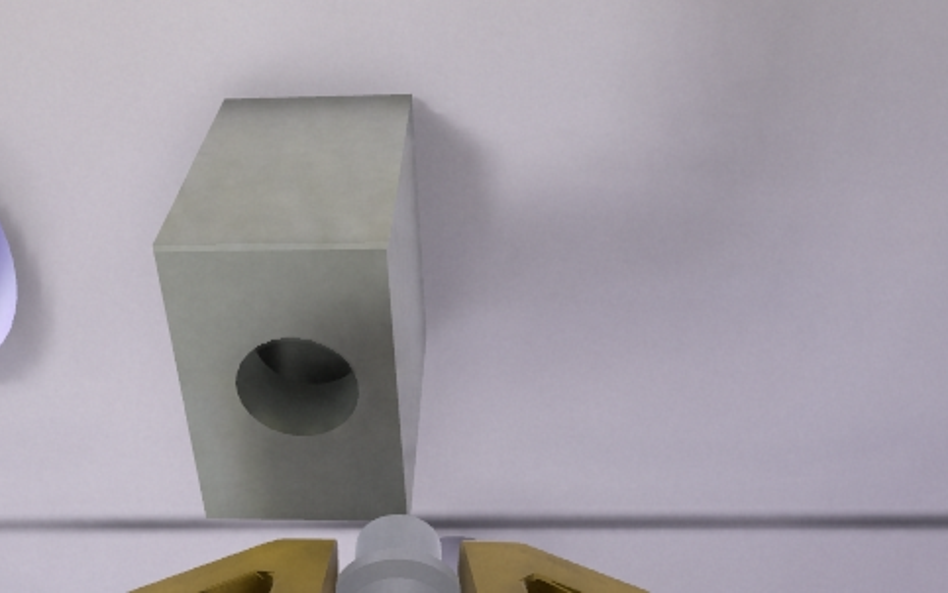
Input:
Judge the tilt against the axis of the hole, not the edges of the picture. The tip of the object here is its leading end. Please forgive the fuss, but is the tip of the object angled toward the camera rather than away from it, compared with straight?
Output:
No
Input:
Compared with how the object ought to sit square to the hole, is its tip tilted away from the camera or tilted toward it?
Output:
Away from the camera
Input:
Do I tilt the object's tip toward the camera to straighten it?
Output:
Yes.
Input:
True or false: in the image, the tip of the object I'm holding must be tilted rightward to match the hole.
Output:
True
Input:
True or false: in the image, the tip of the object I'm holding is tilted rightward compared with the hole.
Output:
False
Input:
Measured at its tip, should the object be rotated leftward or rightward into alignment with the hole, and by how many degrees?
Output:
Rightward, 3°
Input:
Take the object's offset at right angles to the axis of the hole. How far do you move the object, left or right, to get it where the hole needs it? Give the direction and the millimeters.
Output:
11.4 mm left
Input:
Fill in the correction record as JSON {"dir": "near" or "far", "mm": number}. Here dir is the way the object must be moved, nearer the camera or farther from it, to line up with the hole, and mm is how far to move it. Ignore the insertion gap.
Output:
{"dir": "near", "mm": 4.7}
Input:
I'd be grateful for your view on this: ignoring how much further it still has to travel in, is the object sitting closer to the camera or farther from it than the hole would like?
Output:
farther
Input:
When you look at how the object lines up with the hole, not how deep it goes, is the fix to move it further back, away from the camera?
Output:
No
